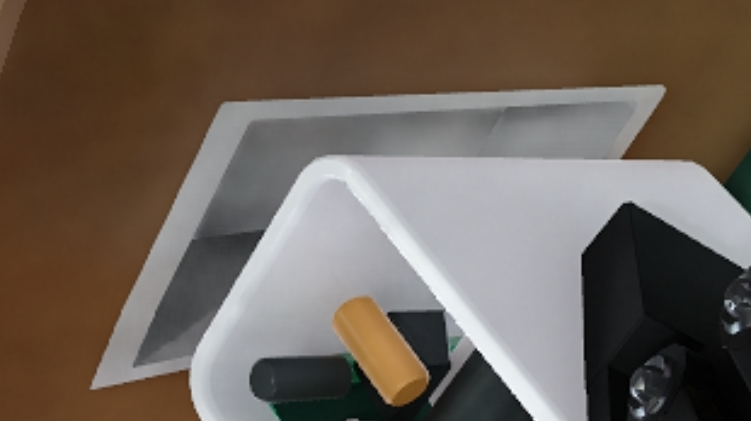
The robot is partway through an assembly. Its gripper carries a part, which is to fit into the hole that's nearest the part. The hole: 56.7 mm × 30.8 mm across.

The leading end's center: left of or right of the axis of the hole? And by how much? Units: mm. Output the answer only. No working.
Right, 2.0 mm
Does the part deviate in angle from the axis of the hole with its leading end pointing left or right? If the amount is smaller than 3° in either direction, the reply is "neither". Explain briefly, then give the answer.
Leading end at [458, 249]
10 mm back along its center line: [516, 319]
If it were straight, that would be at [517, 319]
The difference has a component of 1.2 px left
At about 10.14 px/mm, that's 1.2 / 10.14 = 0.1 mm
Its rear end leans asin(0.1 / 10) = 1° that way, so its leading end points right
=> neither
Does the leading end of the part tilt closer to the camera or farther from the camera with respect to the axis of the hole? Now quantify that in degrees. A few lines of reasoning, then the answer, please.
Leading end at [458, 249]
10 mm back along its center line: [516, 319]
If it were straight, that would be at [517, 319]
The difference has a component of 0.7 px closer to the camera
At about 3.78 px/mm, that's 0.7 / 3.78 = 0.2 mm
Its rear end leans asin(0.2 / 10) = 1° that way, so its leading end points farther from the camera
=> Farther, 1°
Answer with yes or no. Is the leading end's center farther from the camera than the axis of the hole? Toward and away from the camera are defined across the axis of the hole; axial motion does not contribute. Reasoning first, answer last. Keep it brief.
Leading end at [458, 249], hole at [409, 221]
Gap along the axis ≈ 7.3 mm
Pushed straight in, it lands at [417, 200]
Its miss has a component of 11.5 px closer to the camera
Scale that way ≈ 4.57 px/mm
Offset = 11.5 / 4.57 = 2.5 mm
=> No
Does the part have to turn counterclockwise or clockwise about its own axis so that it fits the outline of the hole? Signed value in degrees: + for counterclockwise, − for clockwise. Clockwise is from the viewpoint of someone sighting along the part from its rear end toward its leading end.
4
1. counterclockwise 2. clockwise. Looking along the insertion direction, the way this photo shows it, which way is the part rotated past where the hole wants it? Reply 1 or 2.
2
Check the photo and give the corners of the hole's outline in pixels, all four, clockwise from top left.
[247, 120], [642, 99], [515, 287], [128, 368]
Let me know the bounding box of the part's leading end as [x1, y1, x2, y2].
[179, 143, 680, 371]
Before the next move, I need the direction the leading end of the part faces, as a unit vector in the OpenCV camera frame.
[-0.60, -0.71, 0.37]
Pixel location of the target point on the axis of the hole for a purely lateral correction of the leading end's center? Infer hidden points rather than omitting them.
[450, 270]
